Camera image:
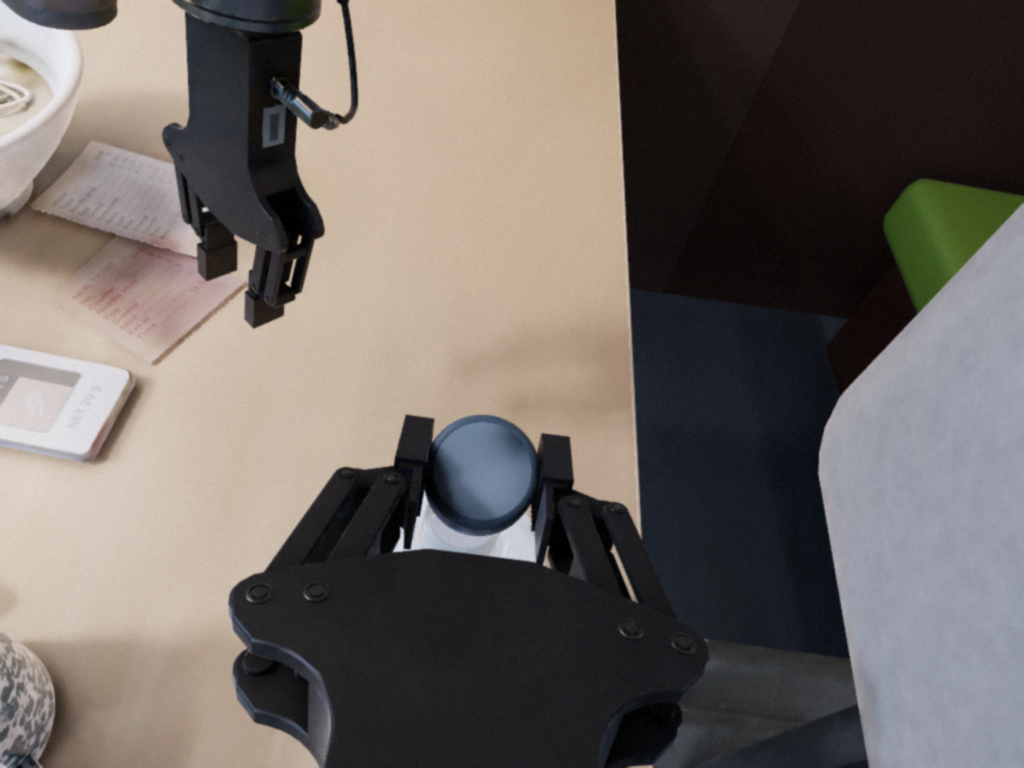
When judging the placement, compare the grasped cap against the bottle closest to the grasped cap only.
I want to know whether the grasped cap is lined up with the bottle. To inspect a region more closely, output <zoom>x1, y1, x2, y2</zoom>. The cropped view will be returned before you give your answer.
<zoom>320, 380, 570, 630</zoom>
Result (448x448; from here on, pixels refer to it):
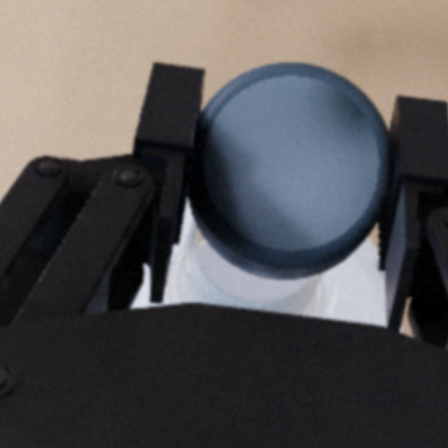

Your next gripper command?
Swing the grasped cap's rear end 19 degrees to the far side, pivoting on its bottom. Shift the grasped cap 2.0 mm left and 3.3 mm to the far side. Then slide it straight on.

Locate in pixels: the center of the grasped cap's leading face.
[285, 180]

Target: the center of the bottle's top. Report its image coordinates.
[258, 240]

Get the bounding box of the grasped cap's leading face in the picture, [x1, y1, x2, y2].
[186, 84, 383, 280]

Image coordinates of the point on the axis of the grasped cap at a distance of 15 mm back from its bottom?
[290, 164]

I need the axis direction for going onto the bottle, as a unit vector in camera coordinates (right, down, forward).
[-0.15, 0.56, 0.81]

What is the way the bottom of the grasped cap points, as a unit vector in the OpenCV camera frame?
[-0.09, 0.28, 0.96]

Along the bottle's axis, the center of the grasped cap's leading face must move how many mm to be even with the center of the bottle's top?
30.7 mm

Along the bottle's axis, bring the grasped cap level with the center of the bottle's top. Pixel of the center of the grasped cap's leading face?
[265, 259]

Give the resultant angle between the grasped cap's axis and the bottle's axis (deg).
19 degrees
